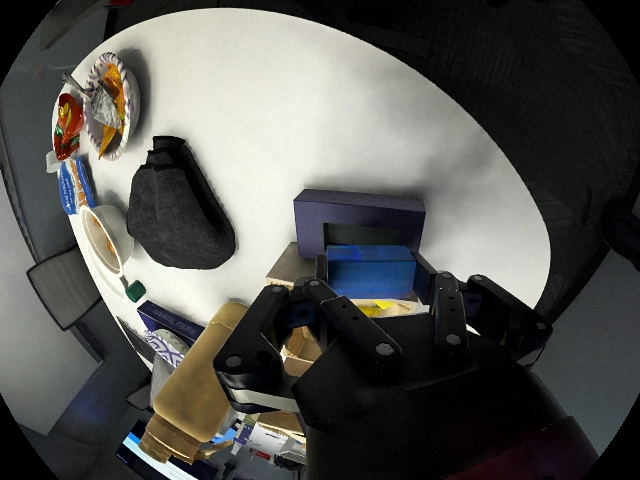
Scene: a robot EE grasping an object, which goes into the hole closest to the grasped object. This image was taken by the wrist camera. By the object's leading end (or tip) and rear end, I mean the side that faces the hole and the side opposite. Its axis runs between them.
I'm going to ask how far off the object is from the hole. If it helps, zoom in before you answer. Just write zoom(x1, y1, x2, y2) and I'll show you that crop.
zoom(270, 160, 460, 350)
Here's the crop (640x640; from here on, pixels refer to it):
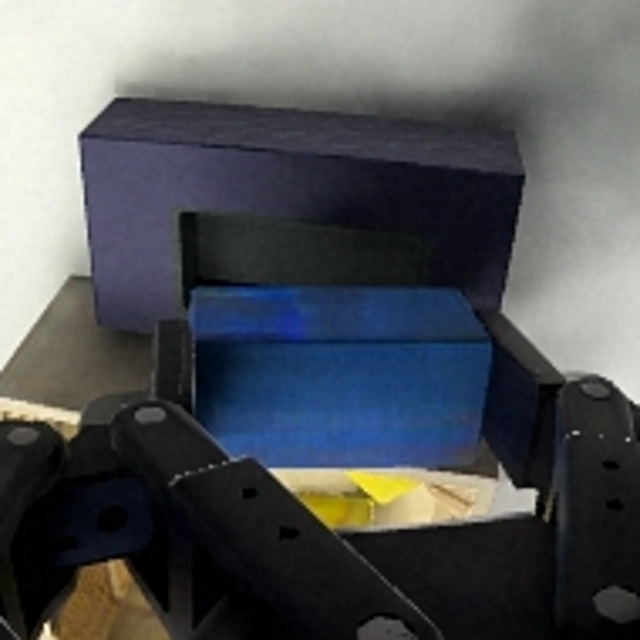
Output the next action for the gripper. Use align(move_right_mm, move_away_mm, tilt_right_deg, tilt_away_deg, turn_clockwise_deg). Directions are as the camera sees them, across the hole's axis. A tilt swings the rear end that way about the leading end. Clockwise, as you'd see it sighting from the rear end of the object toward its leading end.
align(-10.8, 0.3, -11, 14, 1)
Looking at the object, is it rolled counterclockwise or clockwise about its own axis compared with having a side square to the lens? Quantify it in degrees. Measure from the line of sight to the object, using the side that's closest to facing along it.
Clockwise, 17 deg
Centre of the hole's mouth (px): [296, 275]
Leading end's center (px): [325, 347]
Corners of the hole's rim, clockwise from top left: [178, 210], [423, 236], [409, 337], [182, 309]
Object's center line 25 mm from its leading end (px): [340, 402]
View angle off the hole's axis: 32 deg
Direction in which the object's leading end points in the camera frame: [0.06, -0.34, 0.94]
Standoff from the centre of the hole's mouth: 26.5 mm
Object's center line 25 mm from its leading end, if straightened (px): [308, 420]
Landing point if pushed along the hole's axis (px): [338, 284]
